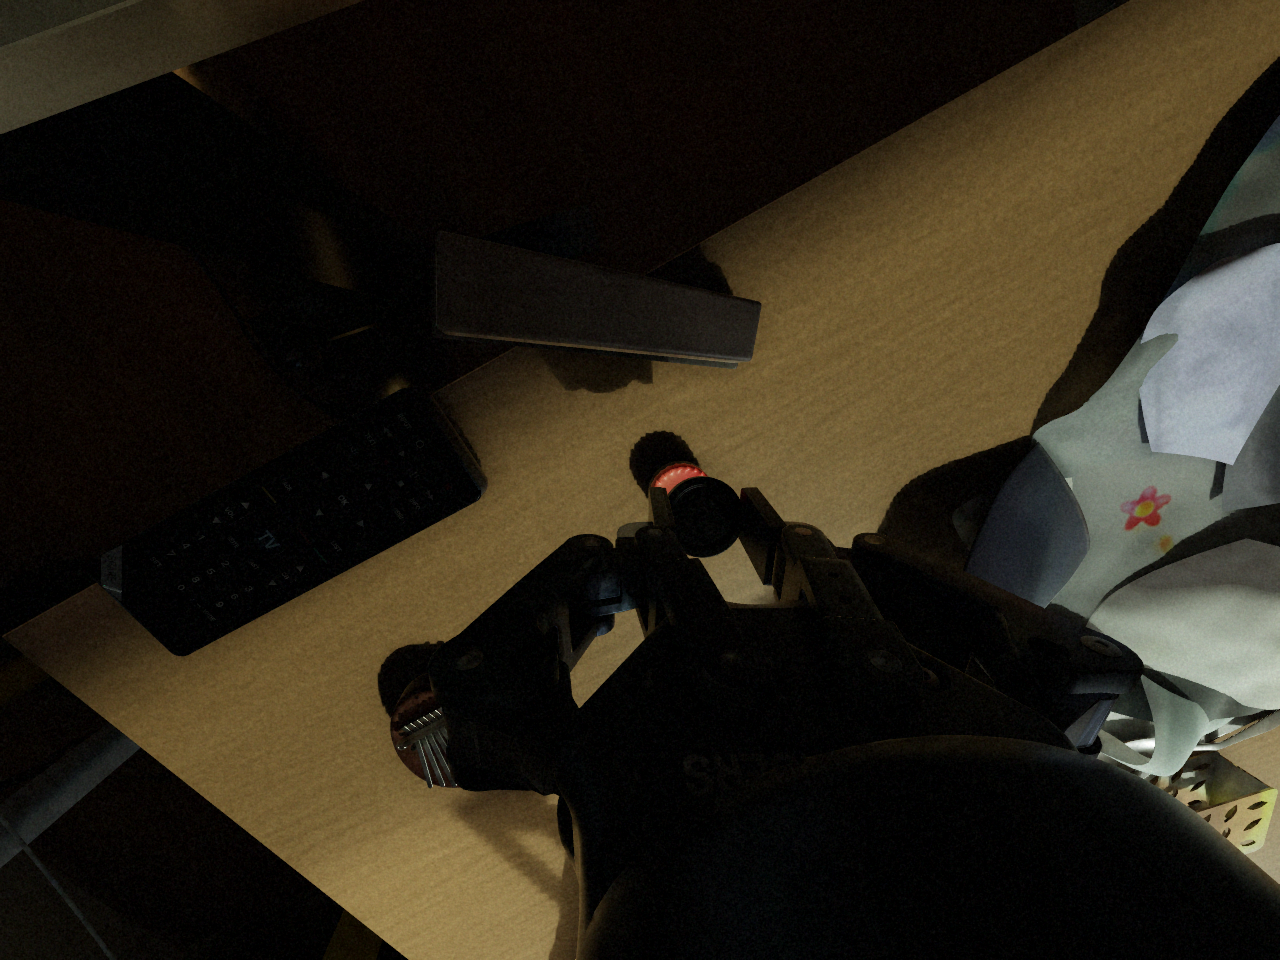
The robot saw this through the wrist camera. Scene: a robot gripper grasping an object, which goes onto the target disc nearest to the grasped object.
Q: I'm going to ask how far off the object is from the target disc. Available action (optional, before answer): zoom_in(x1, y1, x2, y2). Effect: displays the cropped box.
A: zoom_in(600, 410, 780, 590)
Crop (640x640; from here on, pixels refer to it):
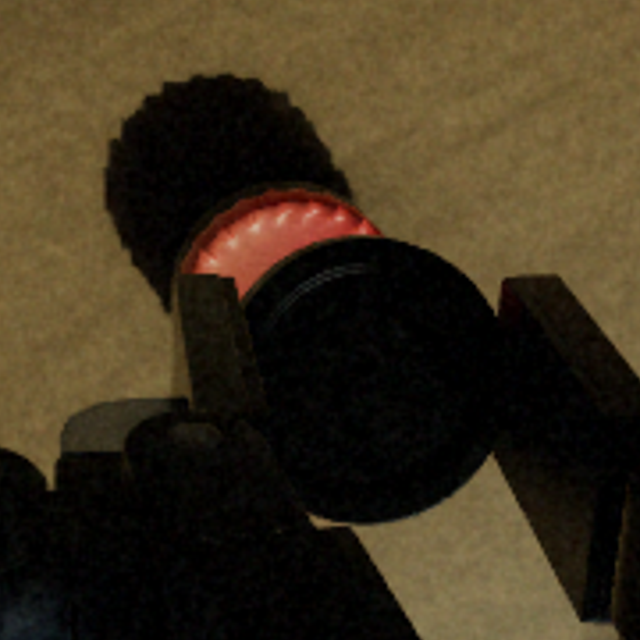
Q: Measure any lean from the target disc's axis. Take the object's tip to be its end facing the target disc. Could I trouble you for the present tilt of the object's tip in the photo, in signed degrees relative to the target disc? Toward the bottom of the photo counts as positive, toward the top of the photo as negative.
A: +13°
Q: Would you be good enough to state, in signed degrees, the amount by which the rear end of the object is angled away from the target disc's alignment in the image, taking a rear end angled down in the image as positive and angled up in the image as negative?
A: -13°
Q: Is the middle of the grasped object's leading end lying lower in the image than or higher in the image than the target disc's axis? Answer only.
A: Higher
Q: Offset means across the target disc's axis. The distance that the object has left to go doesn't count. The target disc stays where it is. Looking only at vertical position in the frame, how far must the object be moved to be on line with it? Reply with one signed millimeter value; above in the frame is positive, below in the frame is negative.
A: -4 mm
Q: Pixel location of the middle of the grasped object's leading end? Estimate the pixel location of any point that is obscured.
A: (357, 374)
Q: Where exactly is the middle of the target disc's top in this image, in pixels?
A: (294, 311)
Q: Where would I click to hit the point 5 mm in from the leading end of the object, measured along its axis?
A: (365, 380)
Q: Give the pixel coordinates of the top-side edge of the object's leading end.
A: (357, 234)
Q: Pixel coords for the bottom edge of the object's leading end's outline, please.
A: (357, 512)
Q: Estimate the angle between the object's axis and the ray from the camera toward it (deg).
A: 13
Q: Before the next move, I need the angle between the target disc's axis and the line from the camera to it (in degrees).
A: 22
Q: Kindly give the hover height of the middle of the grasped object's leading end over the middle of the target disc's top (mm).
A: 34
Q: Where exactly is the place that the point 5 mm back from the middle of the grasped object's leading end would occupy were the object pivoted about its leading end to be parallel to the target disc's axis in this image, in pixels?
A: (367, 390)
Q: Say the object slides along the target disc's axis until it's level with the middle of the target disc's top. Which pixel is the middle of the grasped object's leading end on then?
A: (297, 282)
